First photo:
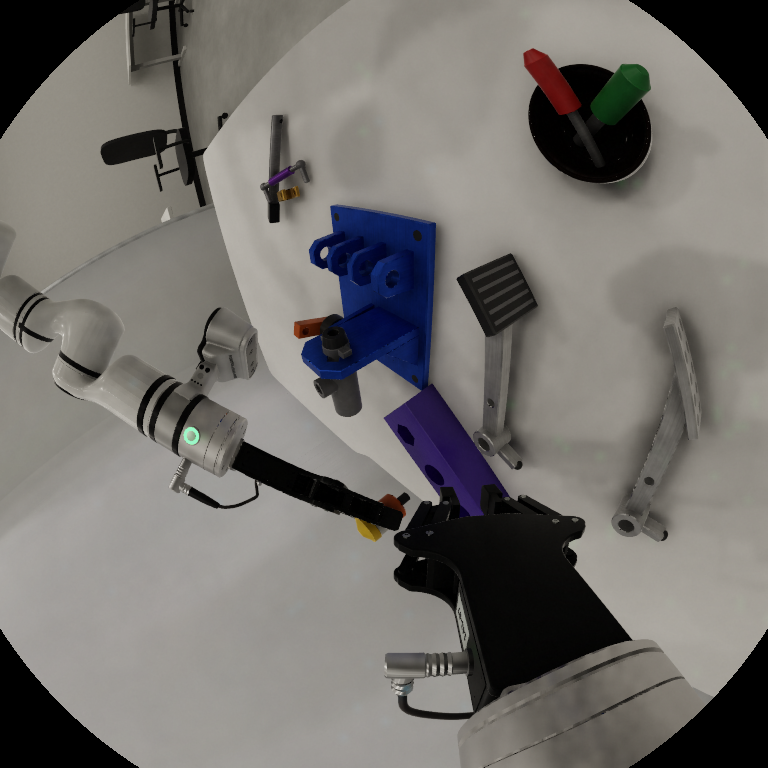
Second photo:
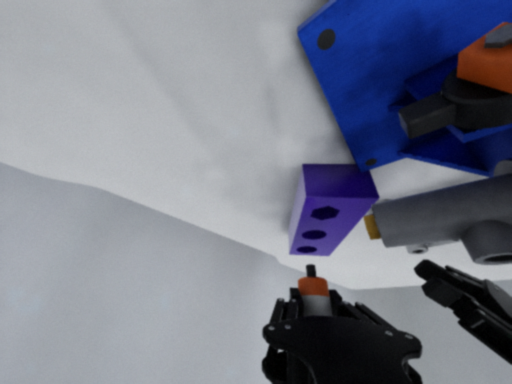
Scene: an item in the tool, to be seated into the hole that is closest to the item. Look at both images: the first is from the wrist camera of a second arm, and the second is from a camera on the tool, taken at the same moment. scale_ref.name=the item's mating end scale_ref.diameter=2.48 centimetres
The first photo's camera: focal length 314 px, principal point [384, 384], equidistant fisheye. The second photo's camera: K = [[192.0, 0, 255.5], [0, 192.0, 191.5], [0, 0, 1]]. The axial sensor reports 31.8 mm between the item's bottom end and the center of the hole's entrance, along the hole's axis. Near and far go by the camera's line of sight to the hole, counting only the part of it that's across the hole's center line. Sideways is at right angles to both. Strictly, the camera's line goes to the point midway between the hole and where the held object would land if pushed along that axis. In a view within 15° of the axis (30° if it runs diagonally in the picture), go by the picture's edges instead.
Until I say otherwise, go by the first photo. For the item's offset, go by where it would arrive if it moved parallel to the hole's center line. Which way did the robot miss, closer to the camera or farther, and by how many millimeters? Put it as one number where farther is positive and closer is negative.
+6.8 mm

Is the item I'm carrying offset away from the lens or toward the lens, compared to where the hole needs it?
It's offset away from the lens.
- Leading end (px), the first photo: [407, 495]
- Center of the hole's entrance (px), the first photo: [434, 475]
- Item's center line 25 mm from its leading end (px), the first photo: [387, 512]
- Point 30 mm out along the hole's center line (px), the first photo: [412, 494]
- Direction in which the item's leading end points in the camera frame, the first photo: [0.75, -0.47, 0.46]
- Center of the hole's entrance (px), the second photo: [313, 235]
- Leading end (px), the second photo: [310, 265]
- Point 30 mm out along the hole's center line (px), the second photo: [317, 263]
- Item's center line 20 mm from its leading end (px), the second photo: [312, 287]
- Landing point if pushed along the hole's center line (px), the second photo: [307, 234]
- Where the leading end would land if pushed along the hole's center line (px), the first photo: [430, 475]

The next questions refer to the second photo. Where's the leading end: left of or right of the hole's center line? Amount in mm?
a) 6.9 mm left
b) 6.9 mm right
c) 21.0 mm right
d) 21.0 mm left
a

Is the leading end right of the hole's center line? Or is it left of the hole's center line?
Left
